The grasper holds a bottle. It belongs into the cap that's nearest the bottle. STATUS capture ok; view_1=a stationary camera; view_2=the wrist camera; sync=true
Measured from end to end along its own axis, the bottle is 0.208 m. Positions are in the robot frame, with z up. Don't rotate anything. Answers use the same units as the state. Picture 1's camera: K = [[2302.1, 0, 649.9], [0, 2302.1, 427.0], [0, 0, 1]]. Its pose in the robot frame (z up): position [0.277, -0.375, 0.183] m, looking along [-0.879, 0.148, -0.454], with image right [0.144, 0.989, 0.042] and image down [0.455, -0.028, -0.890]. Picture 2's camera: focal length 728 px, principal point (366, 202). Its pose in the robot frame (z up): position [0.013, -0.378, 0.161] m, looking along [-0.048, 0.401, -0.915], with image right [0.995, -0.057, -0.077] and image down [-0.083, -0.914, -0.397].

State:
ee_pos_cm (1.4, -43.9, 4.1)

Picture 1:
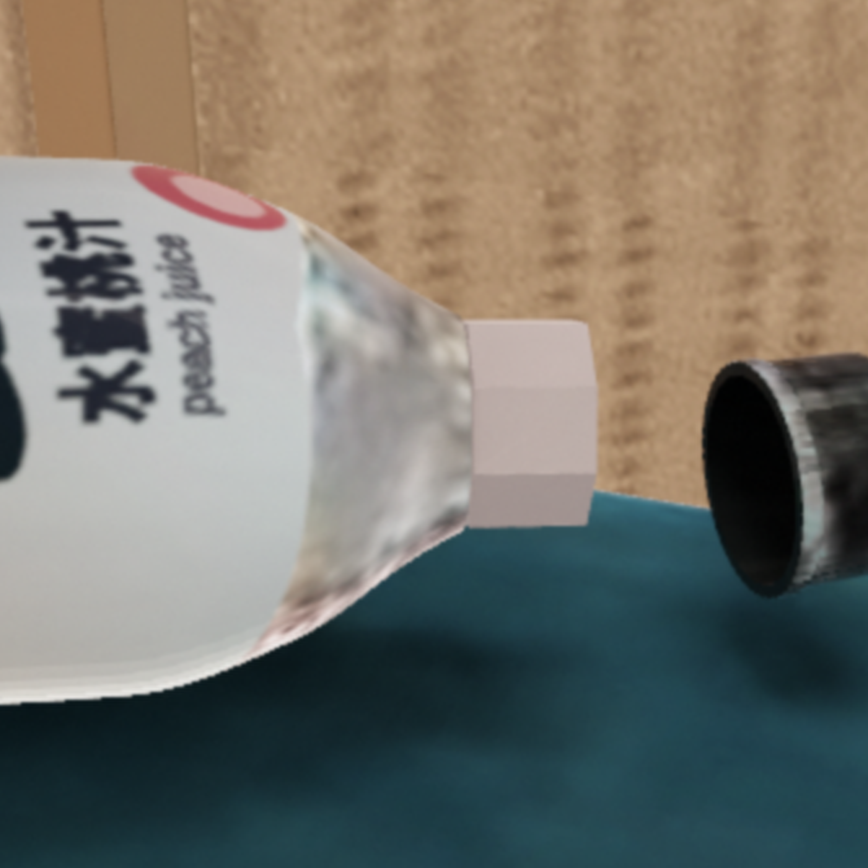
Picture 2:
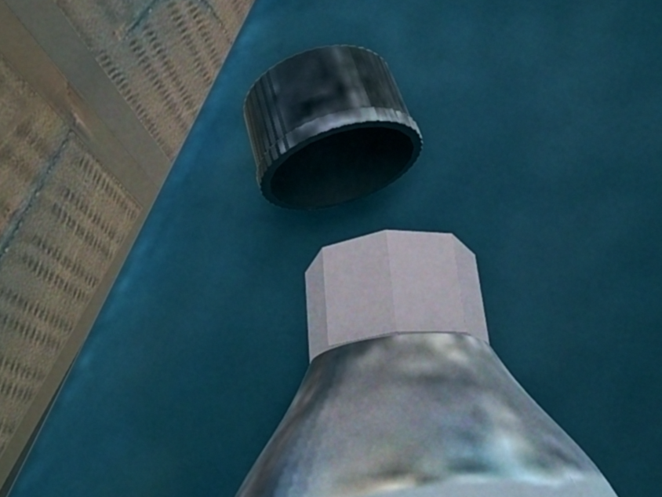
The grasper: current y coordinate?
-43.9 cm
